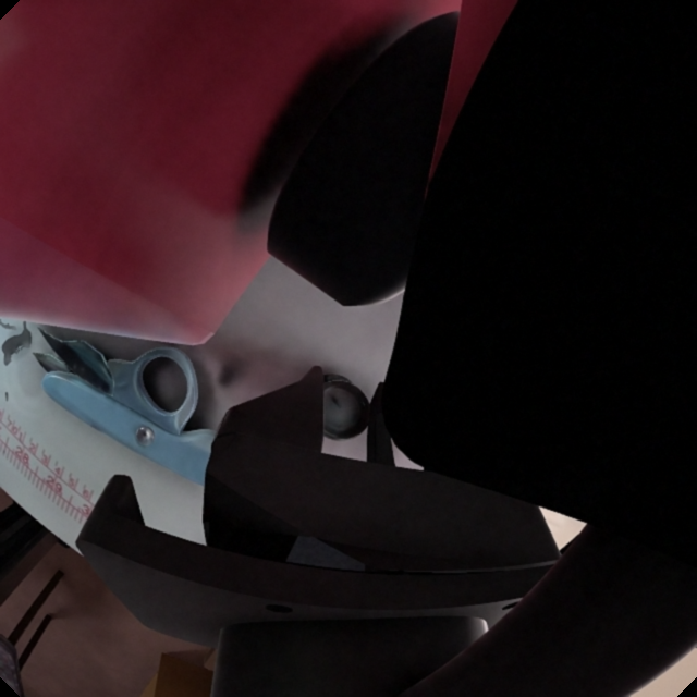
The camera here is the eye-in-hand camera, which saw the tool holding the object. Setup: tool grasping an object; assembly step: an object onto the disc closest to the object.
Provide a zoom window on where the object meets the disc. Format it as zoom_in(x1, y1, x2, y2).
zoom_in(260, 340, 390, 470)
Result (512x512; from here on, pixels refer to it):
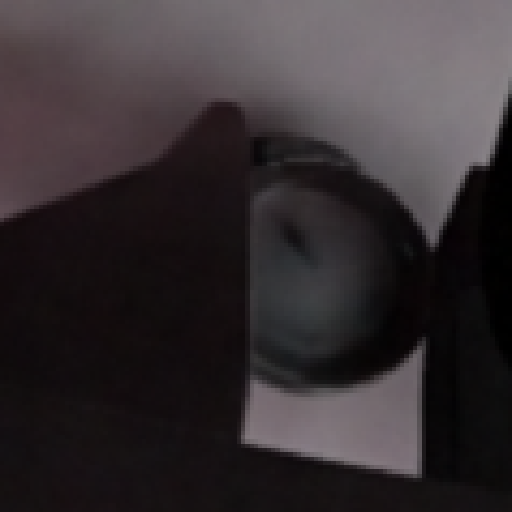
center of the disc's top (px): (282, 257)
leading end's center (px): (313, 279)
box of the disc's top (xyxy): [162, 137, 397, 374]
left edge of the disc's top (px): (160, 261)
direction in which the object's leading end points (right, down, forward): [-0.26, 0.48, 0.84]
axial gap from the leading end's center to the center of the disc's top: 15.6 mm
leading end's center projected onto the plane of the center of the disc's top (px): (280, 257)
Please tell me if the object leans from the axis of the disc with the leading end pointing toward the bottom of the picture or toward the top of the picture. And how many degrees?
down, 28°
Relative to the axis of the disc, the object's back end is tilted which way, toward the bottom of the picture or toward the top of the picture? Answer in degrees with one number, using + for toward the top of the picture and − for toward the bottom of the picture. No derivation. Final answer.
28
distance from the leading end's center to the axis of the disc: 0.3 mm
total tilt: 28°
